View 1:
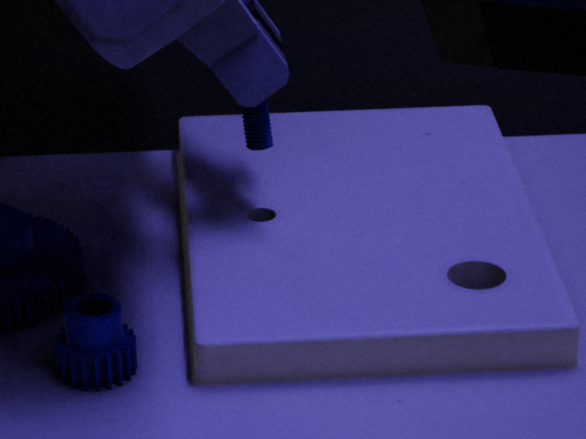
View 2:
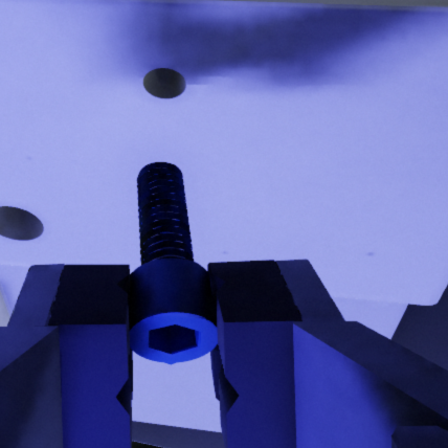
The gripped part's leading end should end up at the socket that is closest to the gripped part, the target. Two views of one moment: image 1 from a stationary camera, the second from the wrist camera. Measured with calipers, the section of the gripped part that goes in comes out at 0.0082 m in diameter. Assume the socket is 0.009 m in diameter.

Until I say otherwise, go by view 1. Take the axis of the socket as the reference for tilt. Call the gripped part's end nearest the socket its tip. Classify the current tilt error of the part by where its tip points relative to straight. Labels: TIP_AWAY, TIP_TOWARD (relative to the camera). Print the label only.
TIP_TOWARD
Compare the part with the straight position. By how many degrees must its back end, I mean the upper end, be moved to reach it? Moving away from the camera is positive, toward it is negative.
-7°
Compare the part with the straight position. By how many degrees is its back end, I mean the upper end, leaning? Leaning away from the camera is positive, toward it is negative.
+7°
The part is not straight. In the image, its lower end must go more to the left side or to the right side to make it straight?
left
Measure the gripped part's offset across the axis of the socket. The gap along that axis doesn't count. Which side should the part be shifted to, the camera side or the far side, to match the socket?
The camera side, 0.6 mm.
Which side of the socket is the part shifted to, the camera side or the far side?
The far side, 0.6 mm.
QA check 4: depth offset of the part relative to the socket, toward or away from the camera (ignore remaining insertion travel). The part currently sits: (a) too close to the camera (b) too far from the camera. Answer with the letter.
b
